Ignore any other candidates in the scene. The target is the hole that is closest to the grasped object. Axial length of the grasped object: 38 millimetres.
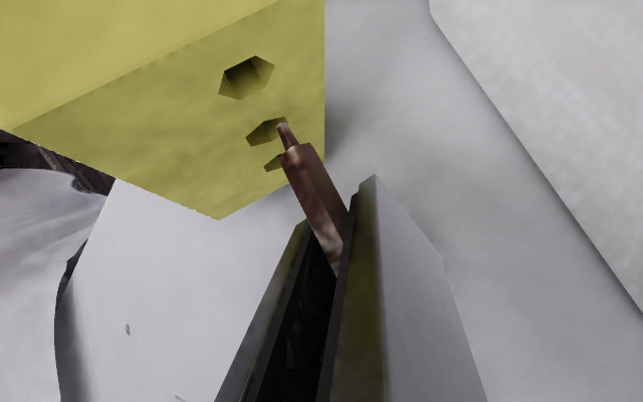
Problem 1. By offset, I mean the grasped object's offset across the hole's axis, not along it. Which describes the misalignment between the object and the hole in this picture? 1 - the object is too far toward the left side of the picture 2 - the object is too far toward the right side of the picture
2
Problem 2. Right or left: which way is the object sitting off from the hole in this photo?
right
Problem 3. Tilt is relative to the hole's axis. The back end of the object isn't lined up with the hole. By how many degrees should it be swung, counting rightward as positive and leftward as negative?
+2.4°
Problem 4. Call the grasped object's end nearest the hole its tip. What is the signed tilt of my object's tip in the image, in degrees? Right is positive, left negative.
2.4°
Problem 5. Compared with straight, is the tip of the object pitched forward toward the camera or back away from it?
The tip is pitched back away from the camera.
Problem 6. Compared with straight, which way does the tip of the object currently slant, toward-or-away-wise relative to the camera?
Away from the camera
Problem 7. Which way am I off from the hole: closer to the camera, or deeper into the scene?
Closer to the camera.
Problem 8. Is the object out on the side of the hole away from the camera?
No
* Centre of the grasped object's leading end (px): (281, 125)
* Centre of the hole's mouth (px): (268, 131)
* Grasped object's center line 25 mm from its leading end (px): (335, 233)
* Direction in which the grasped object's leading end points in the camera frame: [-0.44, -0.86, 0.25]
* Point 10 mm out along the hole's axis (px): (290, 170)
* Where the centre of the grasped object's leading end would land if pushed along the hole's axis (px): (276, 118)
